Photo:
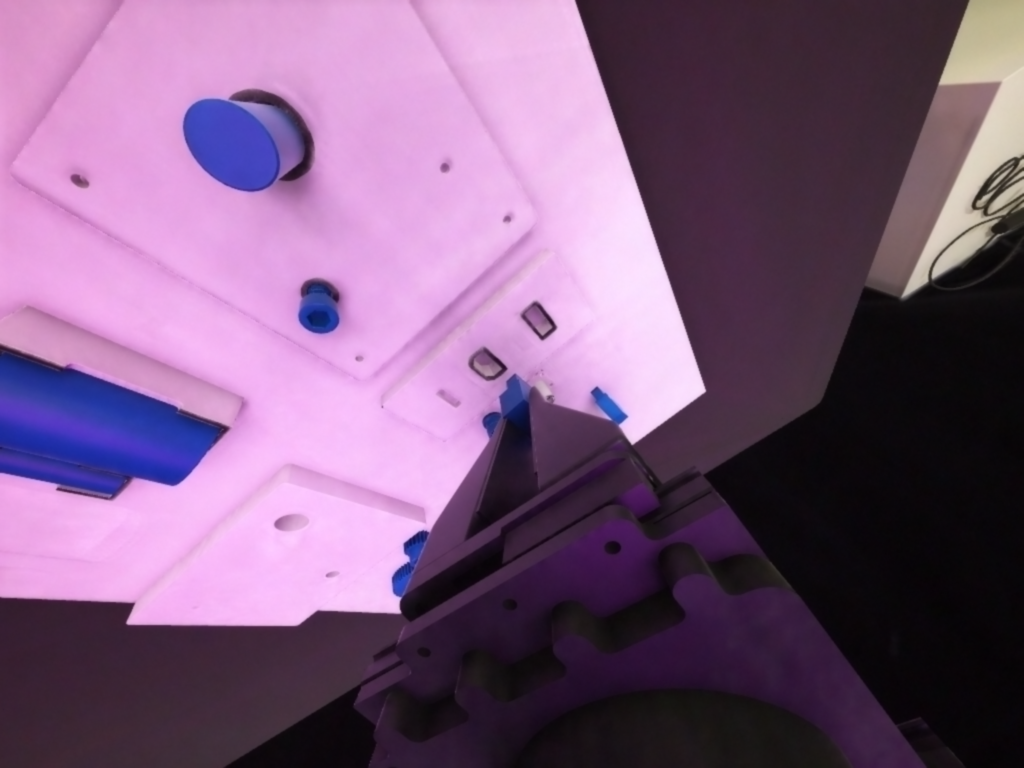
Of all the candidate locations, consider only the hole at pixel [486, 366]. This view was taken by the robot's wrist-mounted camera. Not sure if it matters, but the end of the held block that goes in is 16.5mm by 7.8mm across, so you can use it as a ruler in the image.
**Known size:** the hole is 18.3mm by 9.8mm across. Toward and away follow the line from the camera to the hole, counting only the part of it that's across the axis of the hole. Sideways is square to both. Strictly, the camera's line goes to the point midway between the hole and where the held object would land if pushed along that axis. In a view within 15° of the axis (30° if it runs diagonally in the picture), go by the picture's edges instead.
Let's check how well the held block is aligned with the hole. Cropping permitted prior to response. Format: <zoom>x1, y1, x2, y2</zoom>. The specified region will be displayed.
<zoom>430, 320, 580, 470</zoom>
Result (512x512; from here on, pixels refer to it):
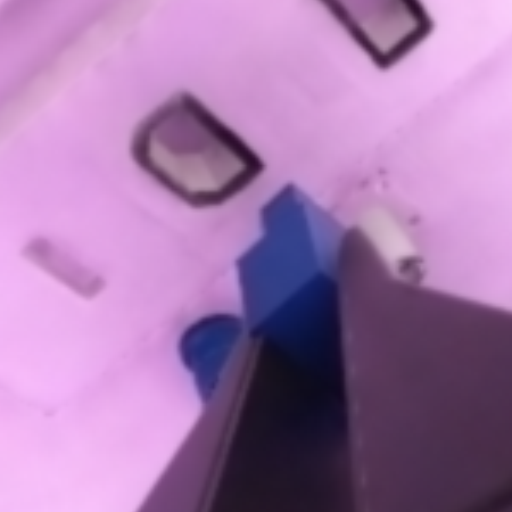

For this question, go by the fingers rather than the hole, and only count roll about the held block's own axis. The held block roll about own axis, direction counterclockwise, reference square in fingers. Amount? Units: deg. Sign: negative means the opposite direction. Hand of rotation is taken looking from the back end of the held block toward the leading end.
5

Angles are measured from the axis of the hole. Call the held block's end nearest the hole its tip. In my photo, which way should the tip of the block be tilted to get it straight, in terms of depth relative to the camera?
Toward the camera

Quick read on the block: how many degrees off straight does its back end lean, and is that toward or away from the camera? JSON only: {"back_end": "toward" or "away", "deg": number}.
{"back_end": "toward", "deg": 12}

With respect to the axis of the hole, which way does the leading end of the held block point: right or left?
right

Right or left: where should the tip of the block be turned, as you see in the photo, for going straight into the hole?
left

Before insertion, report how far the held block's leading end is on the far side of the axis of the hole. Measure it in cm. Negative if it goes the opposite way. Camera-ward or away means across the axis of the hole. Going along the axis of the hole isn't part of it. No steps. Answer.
-0.18

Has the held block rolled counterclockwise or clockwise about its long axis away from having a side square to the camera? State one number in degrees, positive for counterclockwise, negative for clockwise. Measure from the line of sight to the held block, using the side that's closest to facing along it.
30

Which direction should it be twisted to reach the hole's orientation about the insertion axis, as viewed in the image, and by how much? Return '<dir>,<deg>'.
clockwise,6

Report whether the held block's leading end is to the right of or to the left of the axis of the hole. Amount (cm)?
1.00 cm right

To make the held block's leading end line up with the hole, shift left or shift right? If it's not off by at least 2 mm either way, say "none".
left
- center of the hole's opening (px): (193, 157)
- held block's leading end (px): (311, 234)
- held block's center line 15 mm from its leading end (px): (328, 295)
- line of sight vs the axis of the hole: 38°
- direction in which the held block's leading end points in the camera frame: [-0.12, -0.51, 0.85]
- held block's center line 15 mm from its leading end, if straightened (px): (352, 304)
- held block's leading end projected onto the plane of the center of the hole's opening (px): (244, 119)
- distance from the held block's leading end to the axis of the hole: 1.02 cm
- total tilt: 15°
